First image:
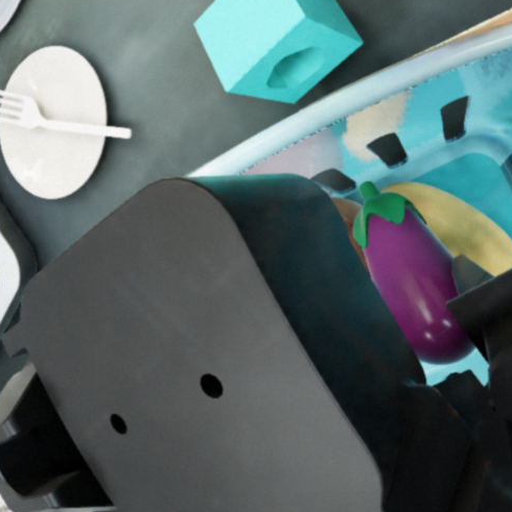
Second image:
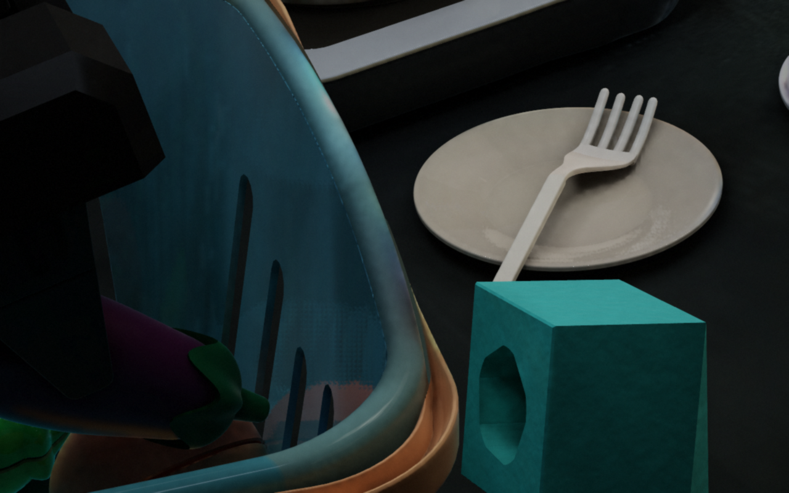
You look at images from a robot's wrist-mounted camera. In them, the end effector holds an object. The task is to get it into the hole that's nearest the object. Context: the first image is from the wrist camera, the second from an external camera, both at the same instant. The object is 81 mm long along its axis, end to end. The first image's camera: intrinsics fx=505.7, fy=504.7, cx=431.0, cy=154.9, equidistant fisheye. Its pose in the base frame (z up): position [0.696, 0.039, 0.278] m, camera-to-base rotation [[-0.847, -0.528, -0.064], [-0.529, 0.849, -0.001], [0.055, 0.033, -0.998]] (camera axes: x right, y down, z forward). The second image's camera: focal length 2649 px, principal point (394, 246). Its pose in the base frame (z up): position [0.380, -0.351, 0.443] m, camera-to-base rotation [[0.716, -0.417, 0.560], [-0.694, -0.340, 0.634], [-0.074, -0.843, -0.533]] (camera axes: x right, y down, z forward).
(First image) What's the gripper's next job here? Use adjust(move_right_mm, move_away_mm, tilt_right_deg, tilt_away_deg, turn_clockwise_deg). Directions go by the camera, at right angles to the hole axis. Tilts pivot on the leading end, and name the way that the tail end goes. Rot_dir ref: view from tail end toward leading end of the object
adjust(0.2, 0.4, 3, 17, 0)
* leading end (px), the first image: (365, 184)
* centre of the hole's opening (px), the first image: (296, 69)
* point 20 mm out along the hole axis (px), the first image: (316, 103)
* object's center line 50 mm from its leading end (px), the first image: (420, 287)
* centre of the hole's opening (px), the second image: (501, 404)
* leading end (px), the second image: (265, 411)
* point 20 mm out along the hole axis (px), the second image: (427, 407)
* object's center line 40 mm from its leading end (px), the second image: (117, 371)
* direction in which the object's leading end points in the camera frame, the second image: [0.85, 0.26, 0.46]
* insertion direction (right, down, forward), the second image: [0.93, -0.01, 0.37]
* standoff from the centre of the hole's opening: 62.3 mm
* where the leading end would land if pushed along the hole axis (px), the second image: (501, 402)
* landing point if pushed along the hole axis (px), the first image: (295, 68)

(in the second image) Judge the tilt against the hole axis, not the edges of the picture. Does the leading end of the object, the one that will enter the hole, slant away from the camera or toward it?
away
